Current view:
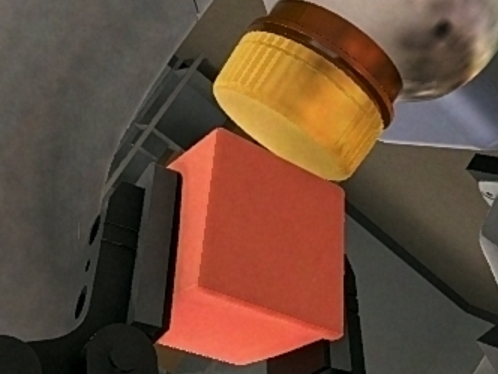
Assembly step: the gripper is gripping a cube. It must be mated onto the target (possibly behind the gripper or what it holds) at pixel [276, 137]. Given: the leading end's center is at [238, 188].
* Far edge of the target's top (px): [267, 150]
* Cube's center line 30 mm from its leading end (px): [225, 311]
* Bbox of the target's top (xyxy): [211, 86, 345, 184]
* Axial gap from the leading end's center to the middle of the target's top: 15.1 mm
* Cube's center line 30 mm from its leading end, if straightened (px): [163, 296]
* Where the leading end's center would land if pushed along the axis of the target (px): [274, 135]
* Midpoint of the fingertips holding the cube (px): [228, 237]
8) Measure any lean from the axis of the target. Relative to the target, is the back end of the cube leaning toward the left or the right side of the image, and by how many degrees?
Toward the right side, 25 degrees
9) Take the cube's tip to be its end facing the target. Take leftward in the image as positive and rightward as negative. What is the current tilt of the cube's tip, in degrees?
25°
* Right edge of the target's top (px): [342, 183]
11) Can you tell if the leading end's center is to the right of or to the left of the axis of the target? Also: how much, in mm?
Left, 0.6 mm
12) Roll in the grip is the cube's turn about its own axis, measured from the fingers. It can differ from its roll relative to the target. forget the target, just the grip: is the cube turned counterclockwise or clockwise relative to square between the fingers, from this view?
clockwise
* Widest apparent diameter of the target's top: 161 px
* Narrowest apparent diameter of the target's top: 37 px
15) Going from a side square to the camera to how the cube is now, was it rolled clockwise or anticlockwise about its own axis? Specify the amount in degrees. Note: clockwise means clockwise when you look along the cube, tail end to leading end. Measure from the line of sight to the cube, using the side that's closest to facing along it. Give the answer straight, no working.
Clockwise, 33°
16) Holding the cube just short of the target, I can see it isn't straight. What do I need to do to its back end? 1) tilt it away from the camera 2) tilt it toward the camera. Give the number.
1
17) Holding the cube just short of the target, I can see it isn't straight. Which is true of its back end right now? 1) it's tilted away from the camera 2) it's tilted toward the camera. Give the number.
2
